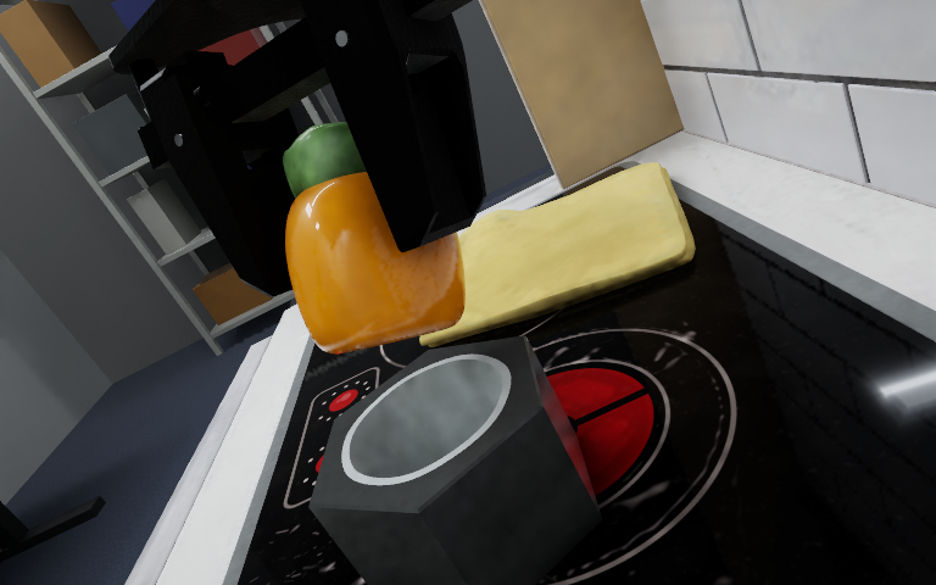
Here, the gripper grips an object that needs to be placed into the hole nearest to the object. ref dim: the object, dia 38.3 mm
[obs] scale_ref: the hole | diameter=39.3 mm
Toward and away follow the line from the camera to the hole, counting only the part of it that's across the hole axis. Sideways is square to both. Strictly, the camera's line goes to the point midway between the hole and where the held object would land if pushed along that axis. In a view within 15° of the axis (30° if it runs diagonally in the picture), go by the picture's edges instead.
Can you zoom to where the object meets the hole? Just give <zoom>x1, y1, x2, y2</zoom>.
<zoom>110, 0, 640, 530</zoom>
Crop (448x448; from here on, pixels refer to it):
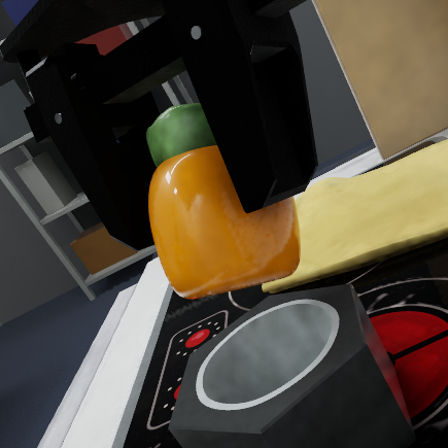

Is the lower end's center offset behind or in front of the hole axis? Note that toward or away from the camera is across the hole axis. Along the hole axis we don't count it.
Behind

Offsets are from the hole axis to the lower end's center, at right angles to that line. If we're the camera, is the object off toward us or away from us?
away from us

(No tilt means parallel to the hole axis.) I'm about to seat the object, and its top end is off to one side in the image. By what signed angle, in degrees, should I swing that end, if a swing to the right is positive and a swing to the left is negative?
-20.7°

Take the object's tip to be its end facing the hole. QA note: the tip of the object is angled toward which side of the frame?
Left

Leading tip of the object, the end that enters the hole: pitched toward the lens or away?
Toward the lens

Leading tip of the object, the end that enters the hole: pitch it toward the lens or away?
Away
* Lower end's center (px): [238, 290]
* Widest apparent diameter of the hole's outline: 147 px
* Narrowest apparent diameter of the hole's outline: 71 px
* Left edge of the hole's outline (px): [201, 390]
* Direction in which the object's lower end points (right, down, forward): [0.19, 0.98, -0.07]
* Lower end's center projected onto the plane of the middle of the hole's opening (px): [269, 342]
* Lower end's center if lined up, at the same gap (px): [233, 296]
